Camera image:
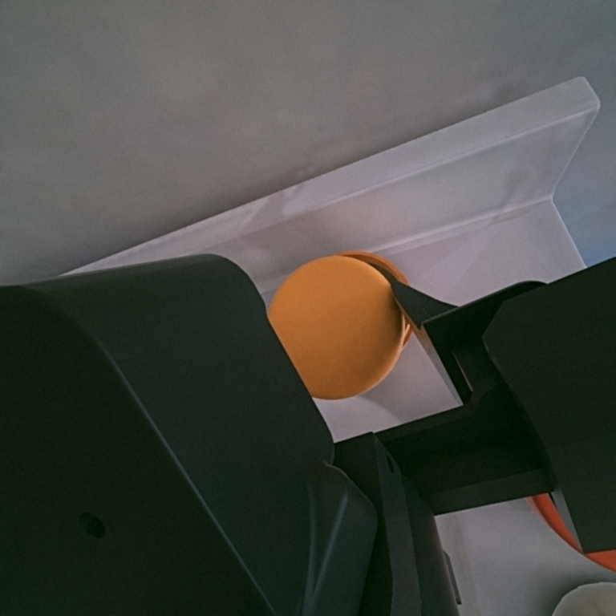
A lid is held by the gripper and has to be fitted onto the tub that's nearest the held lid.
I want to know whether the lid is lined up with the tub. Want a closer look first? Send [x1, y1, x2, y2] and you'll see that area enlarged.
[190, 190, 480, 480]
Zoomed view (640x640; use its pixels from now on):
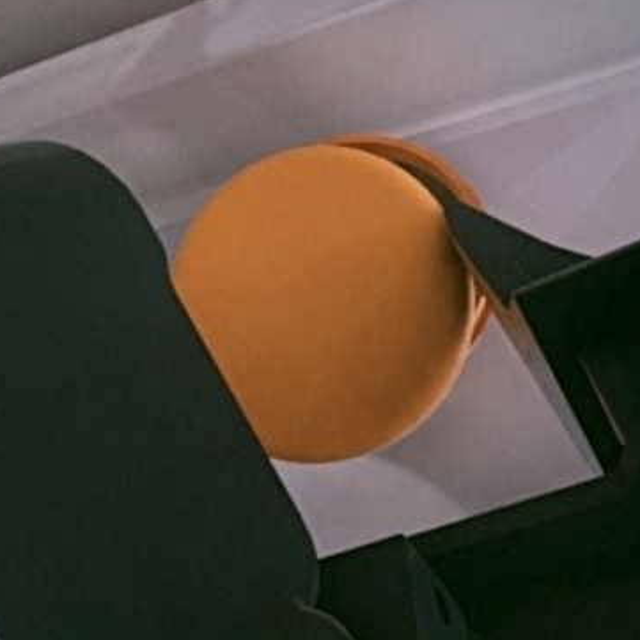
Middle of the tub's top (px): (349, 256)
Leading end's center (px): (318, 304)
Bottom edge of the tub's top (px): (355, 391)
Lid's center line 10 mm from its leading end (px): (303, 298)
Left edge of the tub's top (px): (225, 268)
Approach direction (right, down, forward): [0.33, 0.27, 0.90]
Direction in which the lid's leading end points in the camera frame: [0.43, 0.19, 0.88]
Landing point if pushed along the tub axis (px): (325, 310)
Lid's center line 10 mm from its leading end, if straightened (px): (307, 294)
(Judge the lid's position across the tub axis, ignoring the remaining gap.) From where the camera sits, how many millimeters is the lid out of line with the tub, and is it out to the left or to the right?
6.6 mm, to the left
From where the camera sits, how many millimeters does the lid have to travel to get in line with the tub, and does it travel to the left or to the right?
6.6 mm, to the right
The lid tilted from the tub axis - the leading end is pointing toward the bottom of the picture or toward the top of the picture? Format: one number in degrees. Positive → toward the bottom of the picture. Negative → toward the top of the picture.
-4
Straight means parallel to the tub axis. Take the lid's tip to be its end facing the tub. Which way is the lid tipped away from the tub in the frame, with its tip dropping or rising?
rising
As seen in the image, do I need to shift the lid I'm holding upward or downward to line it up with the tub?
upward
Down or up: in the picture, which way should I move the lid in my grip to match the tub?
up
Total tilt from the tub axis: 8°
